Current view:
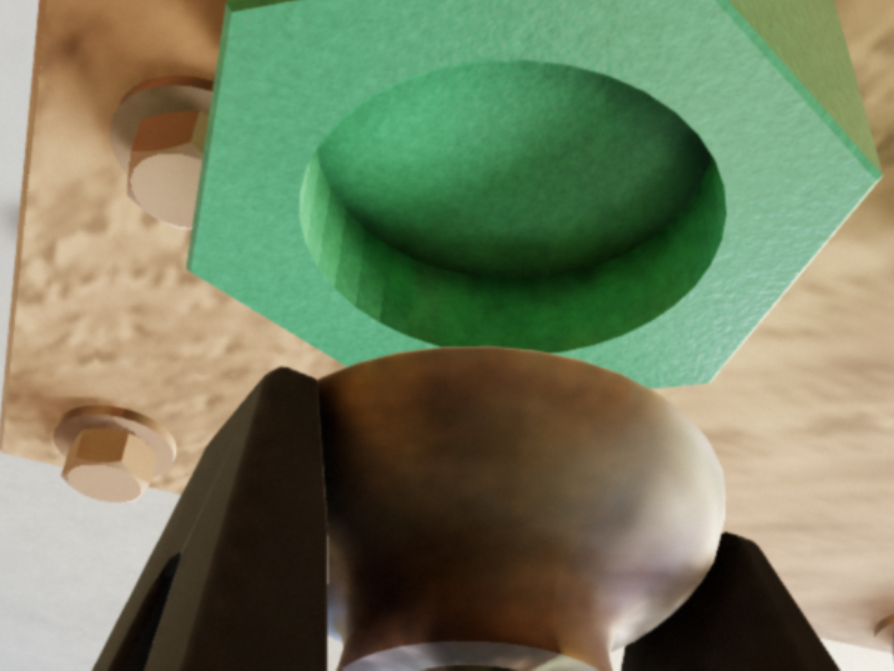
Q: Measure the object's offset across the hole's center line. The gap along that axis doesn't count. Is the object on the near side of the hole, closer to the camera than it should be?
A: No

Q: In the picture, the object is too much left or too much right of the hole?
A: Too much left
